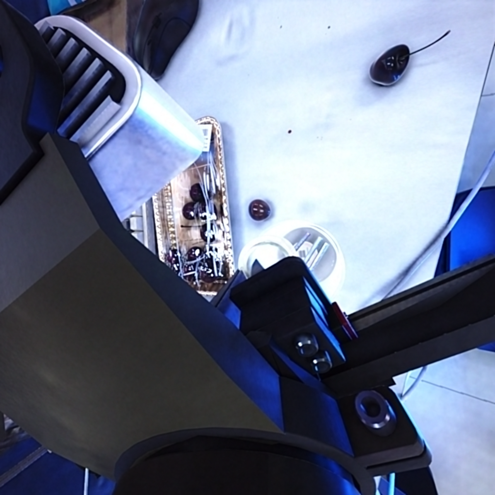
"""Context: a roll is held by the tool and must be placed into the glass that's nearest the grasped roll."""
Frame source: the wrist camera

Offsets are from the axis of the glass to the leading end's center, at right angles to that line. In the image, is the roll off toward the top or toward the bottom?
Top

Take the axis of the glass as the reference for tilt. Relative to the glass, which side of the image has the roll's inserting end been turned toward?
Left

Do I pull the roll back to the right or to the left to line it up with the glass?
right
